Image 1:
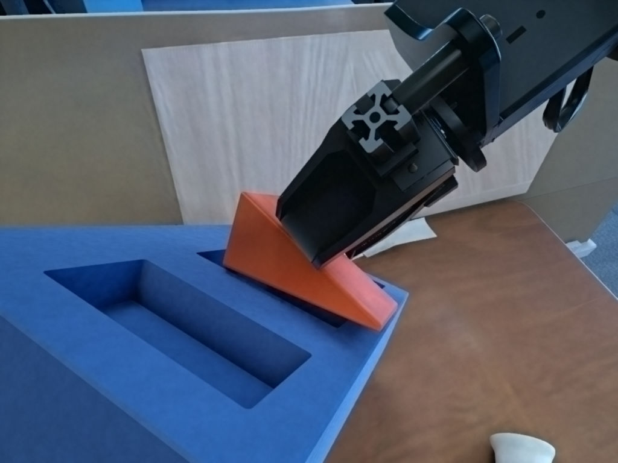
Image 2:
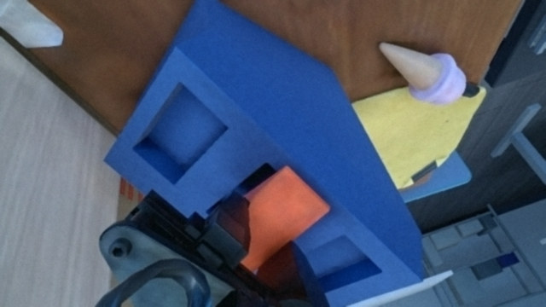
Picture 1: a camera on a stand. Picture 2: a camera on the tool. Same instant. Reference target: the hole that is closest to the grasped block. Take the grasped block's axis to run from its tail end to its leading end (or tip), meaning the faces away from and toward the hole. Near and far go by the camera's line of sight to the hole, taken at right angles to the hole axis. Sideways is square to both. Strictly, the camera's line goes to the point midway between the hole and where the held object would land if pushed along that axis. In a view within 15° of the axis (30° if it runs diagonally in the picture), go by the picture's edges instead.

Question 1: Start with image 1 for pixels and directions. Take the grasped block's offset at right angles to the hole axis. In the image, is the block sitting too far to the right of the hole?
Yes
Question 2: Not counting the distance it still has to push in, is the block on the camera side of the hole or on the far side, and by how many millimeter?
On the camera side, 8.2 mm.
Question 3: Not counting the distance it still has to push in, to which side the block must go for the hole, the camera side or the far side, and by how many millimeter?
To the far side, 8.2 mm.
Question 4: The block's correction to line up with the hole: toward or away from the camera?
Away
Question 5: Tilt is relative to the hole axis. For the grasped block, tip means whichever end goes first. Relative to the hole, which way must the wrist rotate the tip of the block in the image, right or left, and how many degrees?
Left, 5 degrees
